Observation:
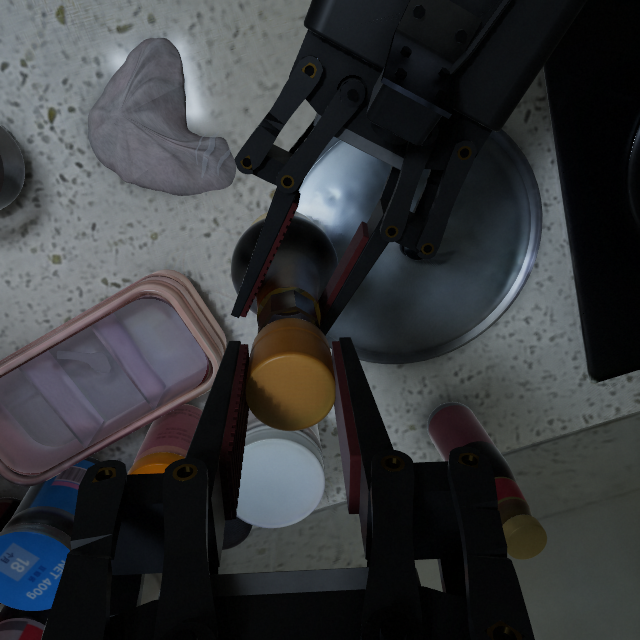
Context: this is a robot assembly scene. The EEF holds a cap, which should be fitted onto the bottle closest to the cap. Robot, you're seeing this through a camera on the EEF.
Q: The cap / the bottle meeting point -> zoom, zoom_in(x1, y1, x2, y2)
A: zoom_in(230, 260, 370, 400)
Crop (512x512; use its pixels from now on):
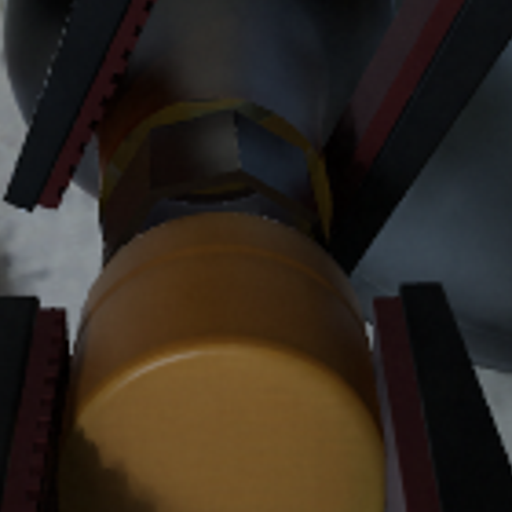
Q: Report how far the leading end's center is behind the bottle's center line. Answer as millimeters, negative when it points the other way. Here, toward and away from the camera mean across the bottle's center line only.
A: 4.1
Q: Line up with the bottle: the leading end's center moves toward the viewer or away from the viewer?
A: Toward
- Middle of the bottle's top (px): [221, 285]
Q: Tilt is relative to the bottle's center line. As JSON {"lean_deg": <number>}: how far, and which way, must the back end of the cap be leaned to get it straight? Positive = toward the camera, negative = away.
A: {"lean_deg": 6}
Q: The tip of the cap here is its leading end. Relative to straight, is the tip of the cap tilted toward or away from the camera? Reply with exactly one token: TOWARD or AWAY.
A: TOWARD
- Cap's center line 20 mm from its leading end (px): [223, 429]
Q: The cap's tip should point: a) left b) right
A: a
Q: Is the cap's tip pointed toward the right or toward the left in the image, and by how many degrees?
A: Toward the right, 2°
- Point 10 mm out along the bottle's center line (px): [223, 315]
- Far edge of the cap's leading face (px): [231, 464]
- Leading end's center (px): [222, 340]
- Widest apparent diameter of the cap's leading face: 287 px
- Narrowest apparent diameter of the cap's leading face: 253 px
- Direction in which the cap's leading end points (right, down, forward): [-0.05, -0.41, 0.91]
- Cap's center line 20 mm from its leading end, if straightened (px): [227, 410]
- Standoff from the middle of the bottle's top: 7.4 mm
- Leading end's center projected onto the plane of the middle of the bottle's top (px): [220, 318]
